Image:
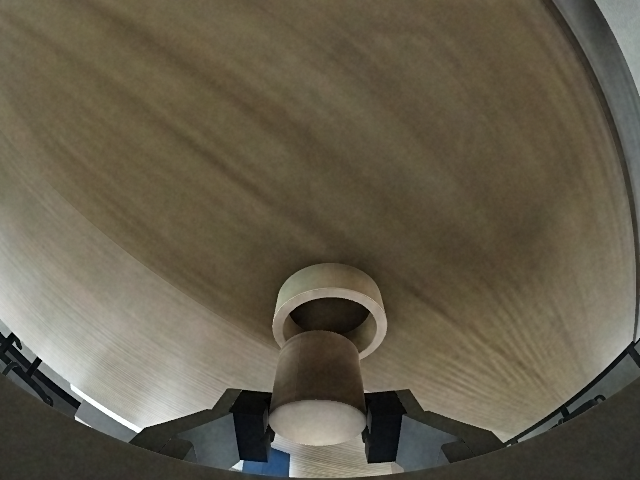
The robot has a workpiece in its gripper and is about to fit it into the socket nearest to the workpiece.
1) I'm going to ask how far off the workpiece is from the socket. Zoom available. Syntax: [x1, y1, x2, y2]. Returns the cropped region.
[220, 270, 430, 480]
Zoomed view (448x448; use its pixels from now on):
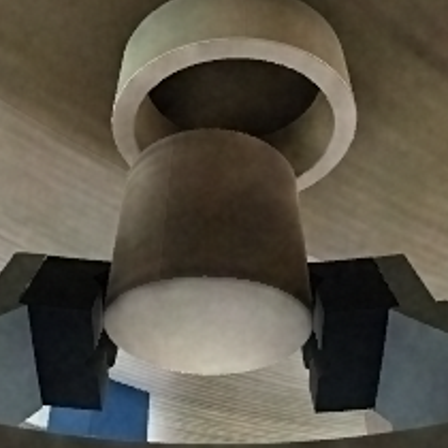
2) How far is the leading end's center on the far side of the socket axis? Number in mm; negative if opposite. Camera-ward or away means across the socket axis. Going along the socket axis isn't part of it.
10.7
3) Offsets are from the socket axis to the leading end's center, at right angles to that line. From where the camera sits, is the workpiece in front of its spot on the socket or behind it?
behind
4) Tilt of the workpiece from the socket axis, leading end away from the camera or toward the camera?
Away
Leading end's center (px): [211, 189]
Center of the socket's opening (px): [234, 134]
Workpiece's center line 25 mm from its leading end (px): [208, 310]
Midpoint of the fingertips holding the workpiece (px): [209, 297]
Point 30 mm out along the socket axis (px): [238, 297]
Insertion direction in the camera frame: [0.01, -0.47, 0.88]
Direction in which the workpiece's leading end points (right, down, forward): [0.01, -0.37, 0.93]
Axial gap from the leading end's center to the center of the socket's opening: 3.1 mm
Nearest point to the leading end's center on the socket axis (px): [235, 148]
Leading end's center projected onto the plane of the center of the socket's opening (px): [211, 175]
